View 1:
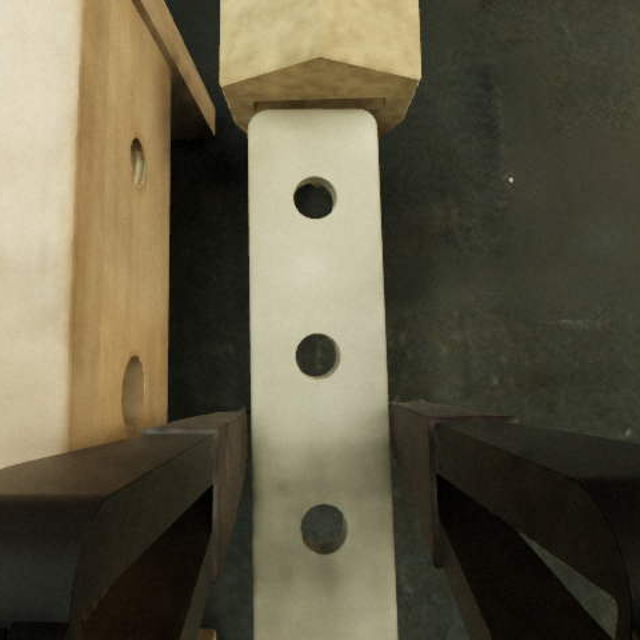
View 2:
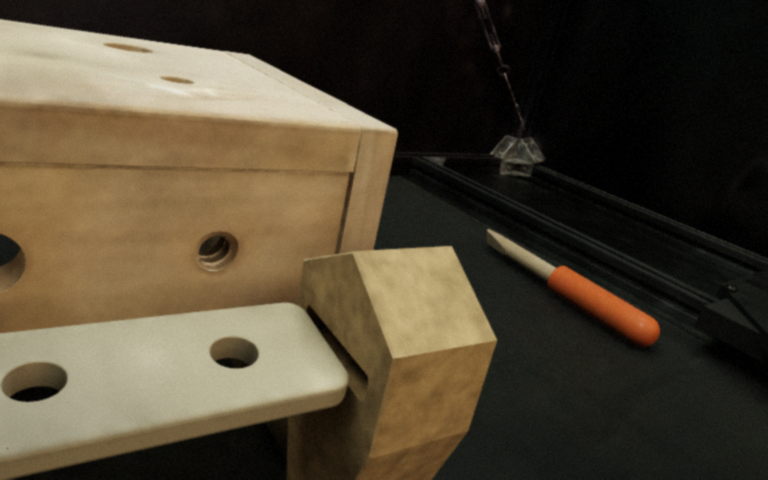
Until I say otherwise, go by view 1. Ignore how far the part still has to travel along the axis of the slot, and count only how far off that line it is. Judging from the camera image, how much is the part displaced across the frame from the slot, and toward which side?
1.6 mm toward the left
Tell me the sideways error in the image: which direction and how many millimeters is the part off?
Left, 1.6 mm
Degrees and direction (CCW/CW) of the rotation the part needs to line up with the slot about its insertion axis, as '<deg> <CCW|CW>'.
6 CCW
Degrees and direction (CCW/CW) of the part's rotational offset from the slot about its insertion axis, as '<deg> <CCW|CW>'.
6 CW
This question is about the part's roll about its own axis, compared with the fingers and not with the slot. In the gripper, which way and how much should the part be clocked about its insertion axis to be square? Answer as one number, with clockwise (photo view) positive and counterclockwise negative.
-6°
